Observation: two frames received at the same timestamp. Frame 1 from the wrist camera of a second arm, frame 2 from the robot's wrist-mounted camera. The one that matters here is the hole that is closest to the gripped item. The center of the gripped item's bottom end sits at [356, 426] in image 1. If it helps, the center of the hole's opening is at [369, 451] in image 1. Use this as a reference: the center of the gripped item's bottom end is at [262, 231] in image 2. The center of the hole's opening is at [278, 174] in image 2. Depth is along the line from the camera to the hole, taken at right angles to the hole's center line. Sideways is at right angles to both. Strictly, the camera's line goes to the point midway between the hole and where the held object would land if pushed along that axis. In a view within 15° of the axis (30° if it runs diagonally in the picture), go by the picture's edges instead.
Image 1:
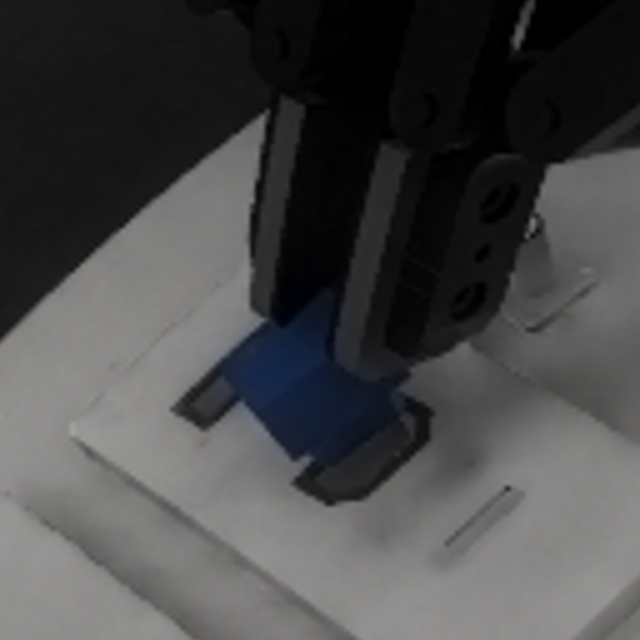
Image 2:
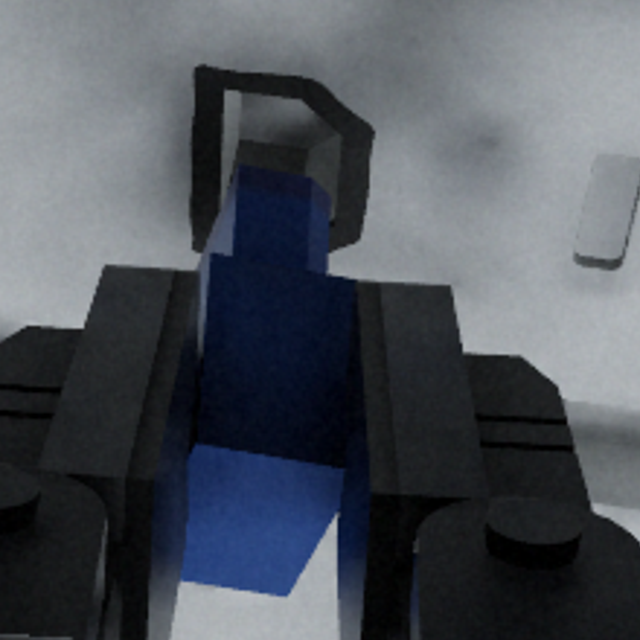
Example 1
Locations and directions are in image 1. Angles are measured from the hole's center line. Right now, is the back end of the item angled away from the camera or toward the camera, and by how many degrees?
Toward the camera, 7.3 degrees
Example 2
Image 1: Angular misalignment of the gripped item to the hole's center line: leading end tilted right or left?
Right
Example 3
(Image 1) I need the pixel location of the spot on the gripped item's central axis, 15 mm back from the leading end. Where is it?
[323, 382]
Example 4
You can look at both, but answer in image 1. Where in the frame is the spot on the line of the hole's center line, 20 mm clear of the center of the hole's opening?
[327, 380]
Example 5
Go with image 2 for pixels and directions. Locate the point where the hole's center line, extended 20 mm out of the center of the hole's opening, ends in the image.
[240, 364]
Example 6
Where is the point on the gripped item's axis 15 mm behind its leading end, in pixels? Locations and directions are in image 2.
[252, 390]
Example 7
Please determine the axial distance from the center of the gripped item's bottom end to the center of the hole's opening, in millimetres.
6.6
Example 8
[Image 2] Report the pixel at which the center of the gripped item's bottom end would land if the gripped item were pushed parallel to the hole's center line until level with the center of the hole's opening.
[274, 171]
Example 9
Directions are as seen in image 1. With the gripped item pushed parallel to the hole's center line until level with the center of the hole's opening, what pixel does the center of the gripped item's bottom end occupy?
[369, 448]
